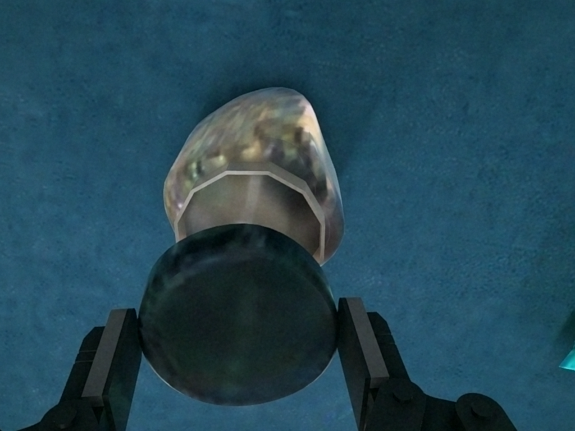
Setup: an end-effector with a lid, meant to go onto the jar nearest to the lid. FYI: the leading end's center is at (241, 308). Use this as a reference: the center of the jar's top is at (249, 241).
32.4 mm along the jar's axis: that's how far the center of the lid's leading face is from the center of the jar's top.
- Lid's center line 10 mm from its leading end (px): (241, 327)

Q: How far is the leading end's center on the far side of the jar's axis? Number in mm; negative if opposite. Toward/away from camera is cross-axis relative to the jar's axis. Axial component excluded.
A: 8.7

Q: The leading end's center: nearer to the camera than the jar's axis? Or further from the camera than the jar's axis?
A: Further
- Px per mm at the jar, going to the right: 2.5
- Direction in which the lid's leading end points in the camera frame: [-0.10, -0.48, 0.87]
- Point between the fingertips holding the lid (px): (239, 323)
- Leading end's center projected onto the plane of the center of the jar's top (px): (250, 260)

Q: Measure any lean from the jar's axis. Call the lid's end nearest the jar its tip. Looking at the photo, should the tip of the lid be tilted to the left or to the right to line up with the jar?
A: To the right.

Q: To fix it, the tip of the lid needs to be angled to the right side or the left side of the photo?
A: It needs to be angled to the right side.
